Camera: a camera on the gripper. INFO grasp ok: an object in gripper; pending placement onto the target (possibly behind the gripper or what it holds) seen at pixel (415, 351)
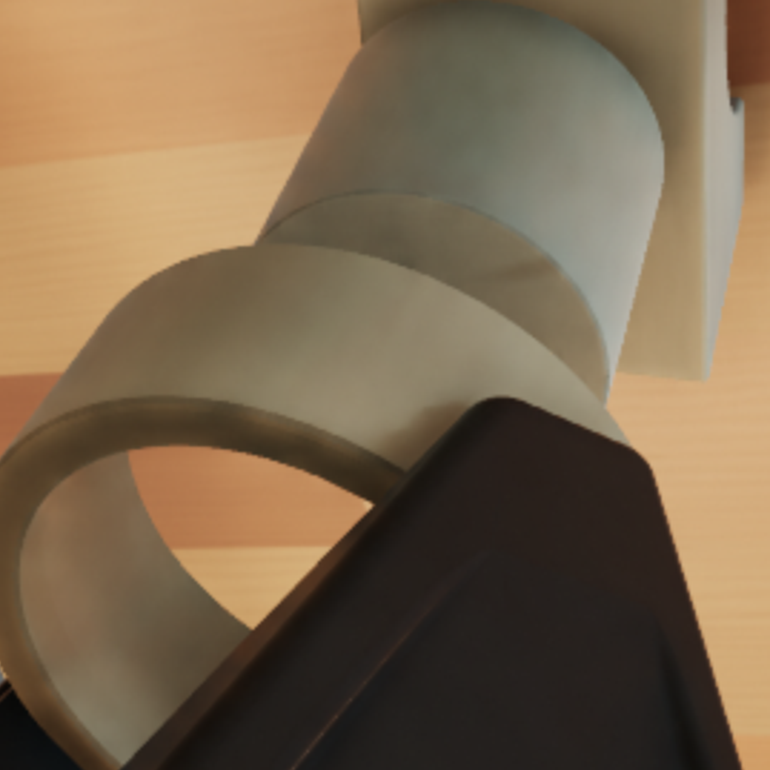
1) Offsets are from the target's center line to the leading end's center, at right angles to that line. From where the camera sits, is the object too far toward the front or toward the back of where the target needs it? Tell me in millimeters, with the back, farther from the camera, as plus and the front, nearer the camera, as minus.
-5.7 mm
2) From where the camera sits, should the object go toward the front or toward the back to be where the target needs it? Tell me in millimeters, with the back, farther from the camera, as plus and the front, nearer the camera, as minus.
+5.7 mm
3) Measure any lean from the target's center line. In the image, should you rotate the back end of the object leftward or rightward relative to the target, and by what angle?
Rightward, 5°
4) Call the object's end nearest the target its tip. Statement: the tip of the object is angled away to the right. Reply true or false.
true
